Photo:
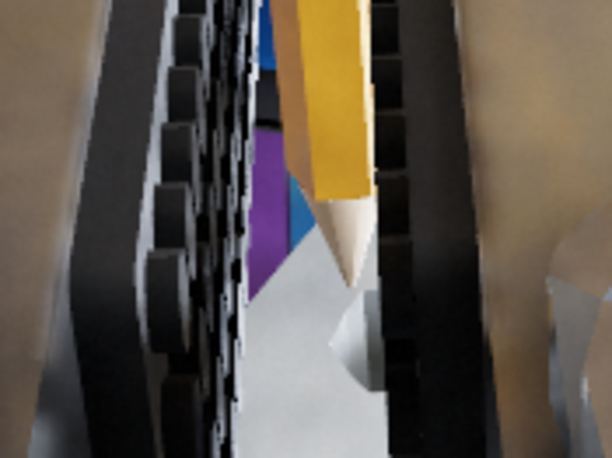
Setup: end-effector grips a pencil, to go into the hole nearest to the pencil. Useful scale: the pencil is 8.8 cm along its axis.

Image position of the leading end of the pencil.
(351, 285)

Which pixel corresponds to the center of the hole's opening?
(401, 339)

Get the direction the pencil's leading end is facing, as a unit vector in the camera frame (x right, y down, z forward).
[0.02, 0.69, 0.72]

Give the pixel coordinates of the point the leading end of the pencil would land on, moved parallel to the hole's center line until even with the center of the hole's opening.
(352, 302)

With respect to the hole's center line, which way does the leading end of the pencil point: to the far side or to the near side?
near side

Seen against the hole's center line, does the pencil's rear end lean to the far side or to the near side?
far side

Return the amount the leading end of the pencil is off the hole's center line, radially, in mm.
5 mm

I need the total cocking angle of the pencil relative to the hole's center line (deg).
6.8 degrees
